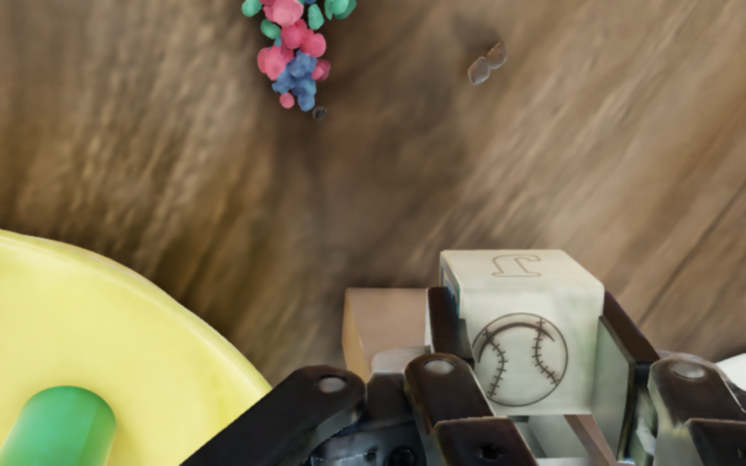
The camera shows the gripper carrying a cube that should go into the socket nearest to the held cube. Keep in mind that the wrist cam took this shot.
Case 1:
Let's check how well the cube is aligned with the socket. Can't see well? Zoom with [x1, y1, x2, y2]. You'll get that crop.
[400, 146, 720, 466]
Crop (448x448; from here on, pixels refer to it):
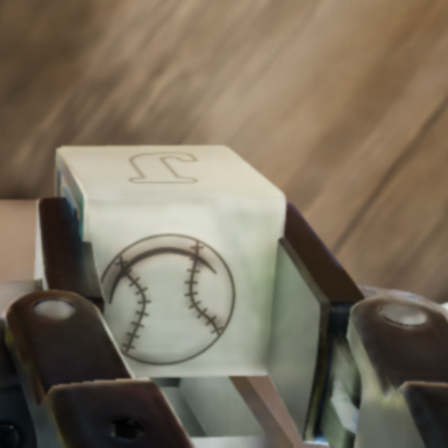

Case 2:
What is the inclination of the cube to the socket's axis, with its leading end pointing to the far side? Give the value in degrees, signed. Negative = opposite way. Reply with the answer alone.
-6

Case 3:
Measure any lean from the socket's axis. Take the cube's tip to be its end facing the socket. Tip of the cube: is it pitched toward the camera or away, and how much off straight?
Toward, 6°

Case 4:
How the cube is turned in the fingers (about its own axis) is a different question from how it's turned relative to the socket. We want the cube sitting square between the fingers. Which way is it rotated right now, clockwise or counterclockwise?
Right now it's rotated counterclockwise, by 3°.

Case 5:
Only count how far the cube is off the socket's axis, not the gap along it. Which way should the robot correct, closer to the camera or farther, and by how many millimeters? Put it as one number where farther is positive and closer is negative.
-4 mm

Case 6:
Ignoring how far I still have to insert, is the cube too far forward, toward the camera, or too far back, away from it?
It's too far back.

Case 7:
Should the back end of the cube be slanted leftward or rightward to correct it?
It should be slanted rightward.

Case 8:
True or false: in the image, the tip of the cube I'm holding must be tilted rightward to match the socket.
False

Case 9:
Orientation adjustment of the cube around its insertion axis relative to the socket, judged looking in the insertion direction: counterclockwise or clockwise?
counterclockwise

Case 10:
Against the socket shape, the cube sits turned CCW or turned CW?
CW

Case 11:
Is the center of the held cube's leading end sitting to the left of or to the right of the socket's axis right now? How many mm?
Right, 2 mm

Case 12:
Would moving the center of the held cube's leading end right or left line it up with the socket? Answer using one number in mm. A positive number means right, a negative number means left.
-2
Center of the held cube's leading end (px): (152, 338)
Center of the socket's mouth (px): (132, 374)
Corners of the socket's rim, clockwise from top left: (16, 321), (190, 320), (267, 435), (60, 441)
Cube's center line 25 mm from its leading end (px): (160, 196)
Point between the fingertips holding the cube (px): (157, 254)
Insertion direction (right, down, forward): [-0.08, 0.93, 0.35]
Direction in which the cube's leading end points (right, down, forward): [-0.01, 0.97, 0.23]
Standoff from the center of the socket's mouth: 5 mm
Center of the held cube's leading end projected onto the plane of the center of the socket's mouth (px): (148, 363)
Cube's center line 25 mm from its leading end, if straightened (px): (176, 203)
